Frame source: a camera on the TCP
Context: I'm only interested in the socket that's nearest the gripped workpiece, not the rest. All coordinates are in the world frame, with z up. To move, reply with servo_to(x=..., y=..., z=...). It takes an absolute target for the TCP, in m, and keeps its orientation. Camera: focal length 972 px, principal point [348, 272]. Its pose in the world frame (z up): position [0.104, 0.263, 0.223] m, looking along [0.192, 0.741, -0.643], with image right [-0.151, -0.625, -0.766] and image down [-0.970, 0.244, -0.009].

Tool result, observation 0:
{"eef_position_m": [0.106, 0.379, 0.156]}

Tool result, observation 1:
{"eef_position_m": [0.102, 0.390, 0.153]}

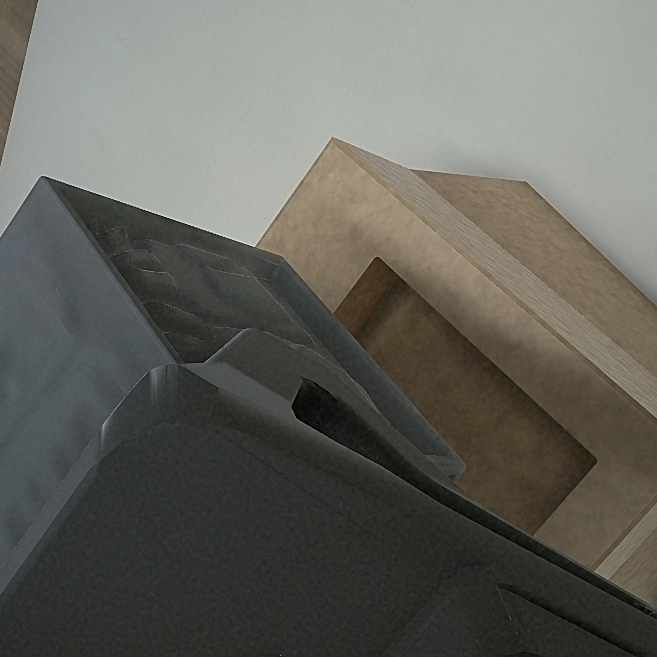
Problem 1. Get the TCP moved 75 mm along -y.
servo_to(x=0.102, y=0.315, z=0.153)
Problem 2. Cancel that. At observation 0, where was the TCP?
[0.106, 0.379, 0.156]
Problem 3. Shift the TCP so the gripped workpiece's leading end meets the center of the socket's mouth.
servo_to(x=0.099, y=0.392, z=0.125)
